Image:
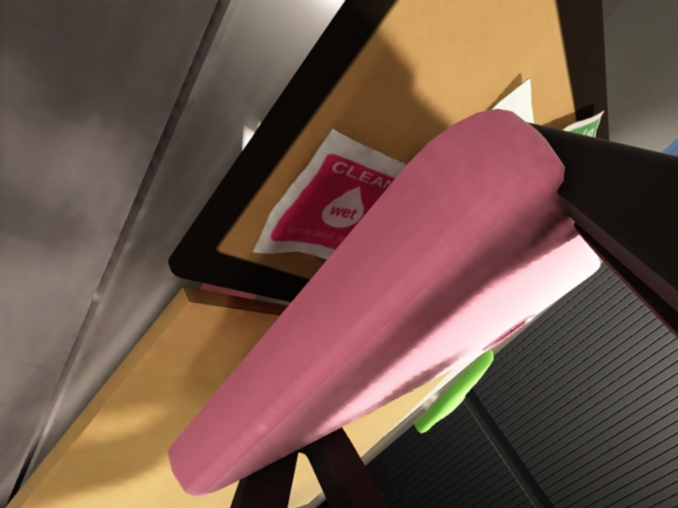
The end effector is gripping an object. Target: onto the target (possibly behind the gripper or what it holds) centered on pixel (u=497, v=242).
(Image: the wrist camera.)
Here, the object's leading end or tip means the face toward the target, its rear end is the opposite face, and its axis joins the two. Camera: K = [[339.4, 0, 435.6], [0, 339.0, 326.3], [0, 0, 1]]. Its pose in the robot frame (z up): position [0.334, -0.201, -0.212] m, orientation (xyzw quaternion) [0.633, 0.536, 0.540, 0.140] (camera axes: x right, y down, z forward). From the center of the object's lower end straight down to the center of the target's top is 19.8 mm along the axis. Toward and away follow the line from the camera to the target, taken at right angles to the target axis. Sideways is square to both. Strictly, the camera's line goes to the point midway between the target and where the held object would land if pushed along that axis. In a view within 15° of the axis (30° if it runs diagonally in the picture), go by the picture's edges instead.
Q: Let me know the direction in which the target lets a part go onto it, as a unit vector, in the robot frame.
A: [0.00, 0.00, -1.00]
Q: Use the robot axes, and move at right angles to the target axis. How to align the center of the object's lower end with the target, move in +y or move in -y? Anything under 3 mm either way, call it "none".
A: +y
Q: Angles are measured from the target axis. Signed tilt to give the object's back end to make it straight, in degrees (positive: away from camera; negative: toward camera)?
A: -10°
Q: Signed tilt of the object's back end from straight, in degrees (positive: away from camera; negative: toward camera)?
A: +10°
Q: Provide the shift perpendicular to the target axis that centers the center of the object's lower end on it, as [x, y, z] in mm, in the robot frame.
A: [-2.0, 27.7, 0.0]
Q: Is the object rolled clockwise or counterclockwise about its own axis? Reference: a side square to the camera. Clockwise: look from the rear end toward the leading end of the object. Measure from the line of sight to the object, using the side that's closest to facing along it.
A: counterclockwise
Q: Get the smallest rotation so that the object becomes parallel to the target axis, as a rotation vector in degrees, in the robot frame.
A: [4, -10, 0]
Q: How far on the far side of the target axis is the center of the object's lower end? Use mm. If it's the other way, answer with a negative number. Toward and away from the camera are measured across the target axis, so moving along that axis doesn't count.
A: -15.7
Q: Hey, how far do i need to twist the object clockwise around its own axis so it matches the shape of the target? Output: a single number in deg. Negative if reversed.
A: 7
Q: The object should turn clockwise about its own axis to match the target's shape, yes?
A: yes
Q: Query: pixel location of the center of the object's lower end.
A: [468, 308]
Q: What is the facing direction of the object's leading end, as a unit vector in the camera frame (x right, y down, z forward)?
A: [-0.56, -0.81, 0.20]
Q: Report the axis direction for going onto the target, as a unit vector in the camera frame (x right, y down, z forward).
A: [-0.53, -0.76, 0.38]
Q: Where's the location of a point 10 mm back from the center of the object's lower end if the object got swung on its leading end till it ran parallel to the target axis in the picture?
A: [485, 331]
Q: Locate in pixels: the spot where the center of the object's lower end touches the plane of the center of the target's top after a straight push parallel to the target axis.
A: [437, 268]
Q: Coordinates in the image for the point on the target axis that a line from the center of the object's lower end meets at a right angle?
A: [529, 278]
